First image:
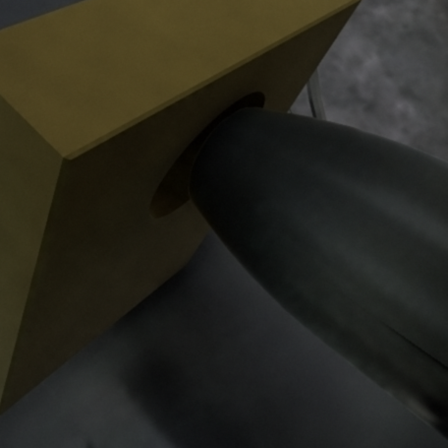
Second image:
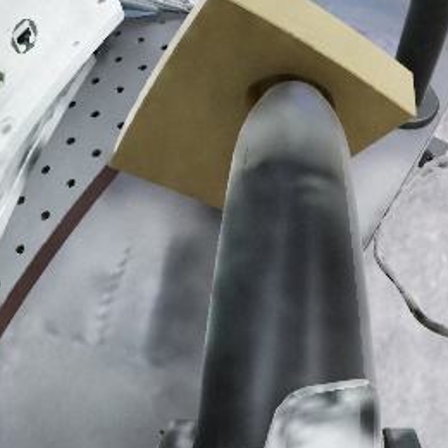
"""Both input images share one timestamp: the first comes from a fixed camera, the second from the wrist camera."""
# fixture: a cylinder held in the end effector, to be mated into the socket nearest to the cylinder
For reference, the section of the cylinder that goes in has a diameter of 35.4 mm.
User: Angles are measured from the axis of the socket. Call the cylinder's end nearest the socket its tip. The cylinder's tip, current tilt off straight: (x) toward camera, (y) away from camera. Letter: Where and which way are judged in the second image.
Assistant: y

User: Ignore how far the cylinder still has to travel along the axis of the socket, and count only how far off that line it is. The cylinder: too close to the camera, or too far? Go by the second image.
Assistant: Too close

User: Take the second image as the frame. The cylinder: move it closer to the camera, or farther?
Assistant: Farther

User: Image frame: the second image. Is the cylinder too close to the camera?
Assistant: Yes.

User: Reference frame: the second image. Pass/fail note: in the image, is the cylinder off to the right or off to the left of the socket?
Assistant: Off to the right

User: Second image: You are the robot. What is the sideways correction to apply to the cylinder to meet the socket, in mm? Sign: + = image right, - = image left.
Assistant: -2 mm

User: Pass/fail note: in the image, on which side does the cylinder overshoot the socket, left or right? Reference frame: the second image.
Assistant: Right

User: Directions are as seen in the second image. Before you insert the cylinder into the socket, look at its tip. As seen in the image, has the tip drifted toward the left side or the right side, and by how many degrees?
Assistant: The left side, 3.3 degrees
